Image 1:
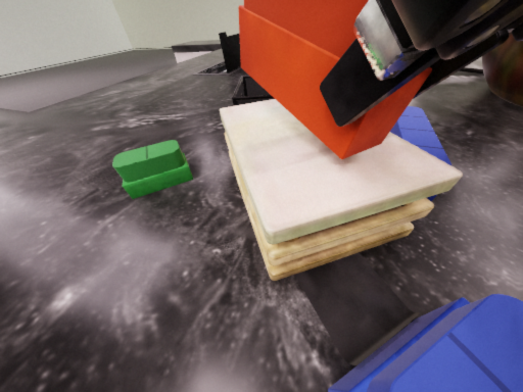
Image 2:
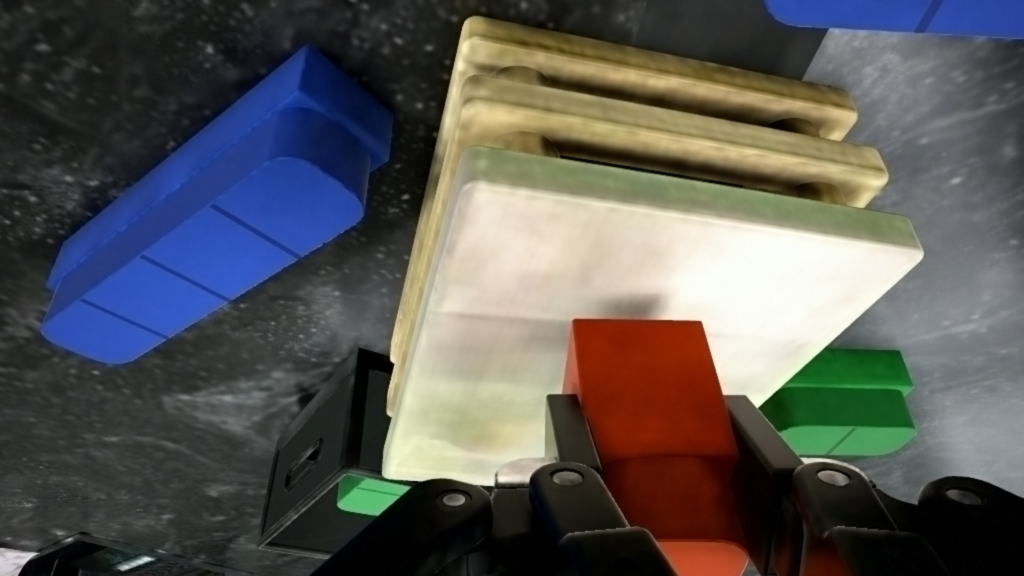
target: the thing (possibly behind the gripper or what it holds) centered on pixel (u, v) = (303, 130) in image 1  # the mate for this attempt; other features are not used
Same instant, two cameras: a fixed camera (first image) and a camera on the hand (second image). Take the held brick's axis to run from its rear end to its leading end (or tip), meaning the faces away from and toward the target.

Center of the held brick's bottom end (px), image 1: (297, 98)
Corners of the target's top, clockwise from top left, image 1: (218, 108), (317, 90), (468, 173), (266, 233)
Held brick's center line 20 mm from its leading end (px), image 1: (303, 65)
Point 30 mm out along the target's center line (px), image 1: (307, 87)
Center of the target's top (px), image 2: (593, 392)
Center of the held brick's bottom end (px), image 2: (603, 471)
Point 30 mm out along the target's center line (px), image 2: (603, 488)
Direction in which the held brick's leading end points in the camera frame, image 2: [-0.02, -0.68, 0.73]
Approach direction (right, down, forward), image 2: [-0.03, -0.81, 0.59]
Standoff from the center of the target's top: 21.7 mm
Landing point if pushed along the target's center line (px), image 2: (596, 403)
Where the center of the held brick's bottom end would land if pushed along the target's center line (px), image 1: (295, 127)
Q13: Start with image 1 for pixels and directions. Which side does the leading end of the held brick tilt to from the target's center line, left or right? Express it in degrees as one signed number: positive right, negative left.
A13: -7.7
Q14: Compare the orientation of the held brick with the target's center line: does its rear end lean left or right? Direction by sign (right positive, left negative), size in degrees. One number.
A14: 7.7
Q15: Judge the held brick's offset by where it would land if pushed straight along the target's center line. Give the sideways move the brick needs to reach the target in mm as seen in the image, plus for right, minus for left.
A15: +6.3 mm
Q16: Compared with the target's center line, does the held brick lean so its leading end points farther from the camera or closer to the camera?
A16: Farther
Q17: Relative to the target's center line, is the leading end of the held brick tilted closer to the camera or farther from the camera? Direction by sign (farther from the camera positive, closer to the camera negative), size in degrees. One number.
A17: 8.2
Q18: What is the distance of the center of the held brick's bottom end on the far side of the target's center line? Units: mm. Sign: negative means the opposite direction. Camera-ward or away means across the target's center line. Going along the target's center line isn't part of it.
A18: 4.8
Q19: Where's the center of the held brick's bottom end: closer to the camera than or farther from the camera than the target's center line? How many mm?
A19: 4.8 mm farther
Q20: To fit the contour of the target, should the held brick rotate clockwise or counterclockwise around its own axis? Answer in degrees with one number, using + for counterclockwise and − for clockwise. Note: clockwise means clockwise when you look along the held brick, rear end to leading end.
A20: -11.4
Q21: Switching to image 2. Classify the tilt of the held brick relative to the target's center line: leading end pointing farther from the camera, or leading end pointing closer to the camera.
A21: Farther
